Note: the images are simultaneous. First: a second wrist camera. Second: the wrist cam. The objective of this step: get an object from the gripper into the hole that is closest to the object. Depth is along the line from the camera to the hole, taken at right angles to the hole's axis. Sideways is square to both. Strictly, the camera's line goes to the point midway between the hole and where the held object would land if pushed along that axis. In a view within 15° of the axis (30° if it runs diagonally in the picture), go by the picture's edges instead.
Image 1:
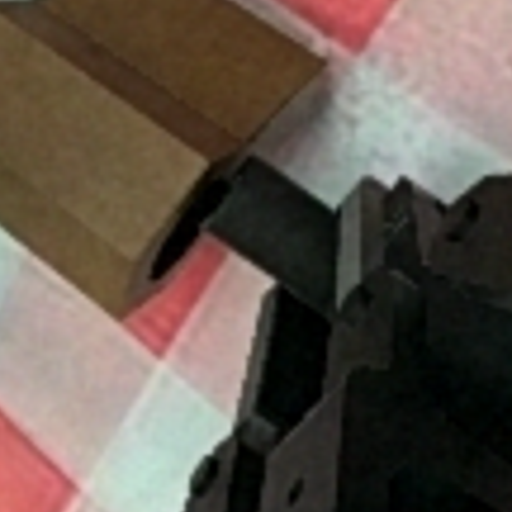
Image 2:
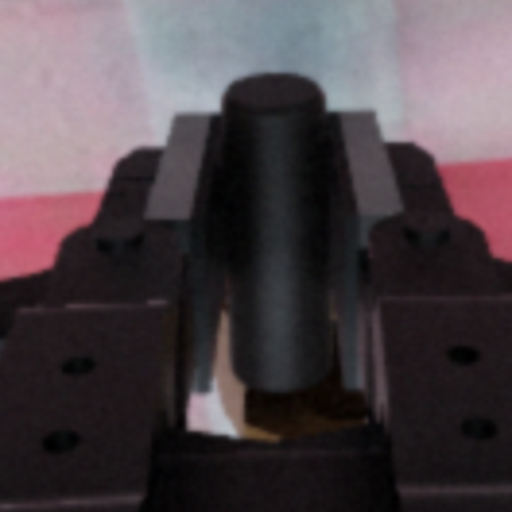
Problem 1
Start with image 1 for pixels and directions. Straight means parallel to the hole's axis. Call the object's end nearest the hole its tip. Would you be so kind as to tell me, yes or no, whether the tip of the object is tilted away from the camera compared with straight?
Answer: No

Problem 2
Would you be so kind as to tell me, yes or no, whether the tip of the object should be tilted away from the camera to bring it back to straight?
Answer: Yes

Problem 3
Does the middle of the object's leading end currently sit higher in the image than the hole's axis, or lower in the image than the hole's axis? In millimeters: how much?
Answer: higher, 8.7 mm

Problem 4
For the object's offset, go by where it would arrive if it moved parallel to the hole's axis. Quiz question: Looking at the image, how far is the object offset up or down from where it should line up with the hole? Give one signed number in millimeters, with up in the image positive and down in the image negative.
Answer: +8.7 mm

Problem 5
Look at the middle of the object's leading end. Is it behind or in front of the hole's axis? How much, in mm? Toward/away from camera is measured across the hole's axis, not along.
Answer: in front, 4.8 mm

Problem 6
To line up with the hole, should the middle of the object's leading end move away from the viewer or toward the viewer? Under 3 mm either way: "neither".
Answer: away

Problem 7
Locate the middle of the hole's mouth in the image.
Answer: [188, 229]

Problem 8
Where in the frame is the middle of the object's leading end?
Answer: [227, 189]

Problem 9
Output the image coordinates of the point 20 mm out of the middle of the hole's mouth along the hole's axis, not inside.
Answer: [288, 303]

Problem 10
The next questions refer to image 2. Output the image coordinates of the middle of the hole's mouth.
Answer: [351, 361]

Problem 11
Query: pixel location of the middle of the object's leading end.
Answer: [281, 360]

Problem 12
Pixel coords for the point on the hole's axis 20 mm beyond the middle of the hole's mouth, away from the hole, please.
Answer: [335, 265]

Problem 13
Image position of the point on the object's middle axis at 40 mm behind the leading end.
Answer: [273, 107]

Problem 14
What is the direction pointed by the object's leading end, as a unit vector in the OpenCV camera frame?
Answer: [0.01, 0.94, 0.34]

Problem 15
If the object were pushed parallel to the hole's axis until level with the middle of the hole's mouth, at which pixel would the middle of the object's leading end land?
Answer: [283, 371]

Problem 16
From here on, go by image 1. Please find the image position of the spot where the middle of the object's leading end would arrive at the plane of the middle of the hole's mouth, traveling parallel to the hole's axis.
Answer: [215, 181]

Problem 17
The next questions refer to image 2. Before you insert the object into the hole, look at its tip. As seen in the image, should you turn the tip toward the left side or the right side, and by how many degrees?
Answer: The right side, 8 degrees
